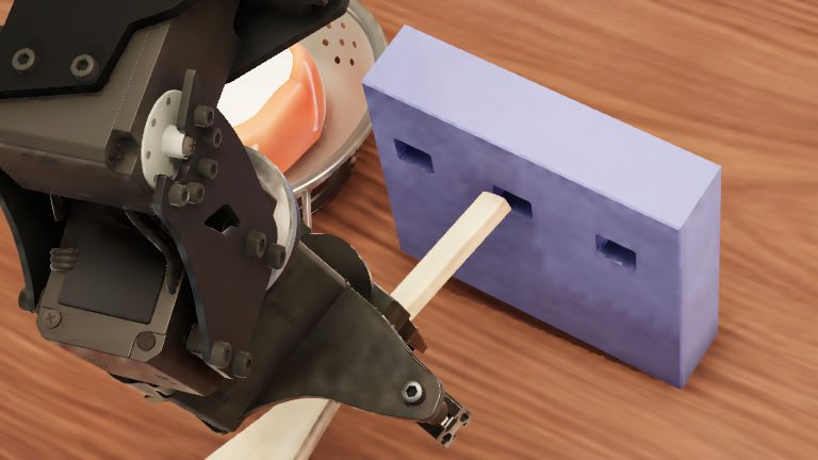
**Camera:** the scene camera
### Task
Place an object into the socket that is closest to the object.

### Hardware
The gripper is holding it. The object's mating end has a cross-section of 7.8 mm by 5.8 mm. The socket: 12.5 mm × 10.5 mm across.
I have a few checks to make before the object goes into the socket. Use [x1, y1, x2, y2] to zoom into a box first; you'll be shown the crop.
[410, 150, 560, 300]
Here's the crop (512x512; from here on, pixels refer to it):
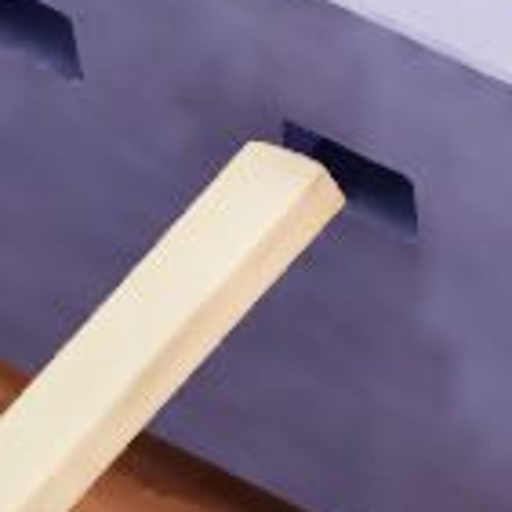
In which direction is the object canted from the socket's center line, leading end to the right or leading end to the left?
Right
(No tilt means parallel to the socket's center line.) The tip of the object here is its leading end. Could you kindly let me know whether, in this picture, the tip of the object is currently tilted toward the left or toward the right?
The tip is tilted toward the right.
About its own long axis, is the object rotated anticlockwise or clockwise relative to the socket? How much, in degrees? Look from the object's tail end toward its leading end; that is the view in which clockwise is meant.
14° anticlockwise
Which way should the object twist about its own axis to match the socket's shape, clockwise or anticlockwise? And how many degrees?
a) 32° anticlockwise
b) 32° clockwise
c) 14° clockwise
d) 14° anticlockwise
c
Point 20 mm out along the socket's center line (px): [219, 369]
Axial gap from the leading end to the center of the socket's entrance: 2.1 mm
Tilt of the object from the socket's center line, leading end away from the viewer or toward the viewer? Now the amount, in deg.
11° toward
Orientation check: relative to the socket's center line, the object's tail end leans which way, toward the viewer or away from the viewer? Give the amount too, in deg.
11° away
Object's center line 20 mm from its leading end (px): [142, 345]
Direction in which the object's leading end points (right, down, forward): [0.66, -0.73, 0.20]
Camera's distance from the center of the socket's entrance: 56.2 cm
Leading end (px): [306, 163]
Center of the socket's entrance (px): [350, 182]
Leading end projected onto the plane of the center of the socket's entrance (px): [320, 144]
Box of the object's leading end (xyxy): [262, 125, 349, 202]
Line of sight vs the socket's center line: 65°
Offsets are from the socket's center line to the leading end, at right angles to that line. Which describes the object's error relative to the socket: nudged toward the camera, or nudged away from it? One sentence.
It's nudged toward the camera.
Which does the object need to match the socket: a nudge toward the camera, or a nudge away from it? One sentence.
It needs a nudge away from the camera.
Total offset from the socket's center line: 4.6 mm
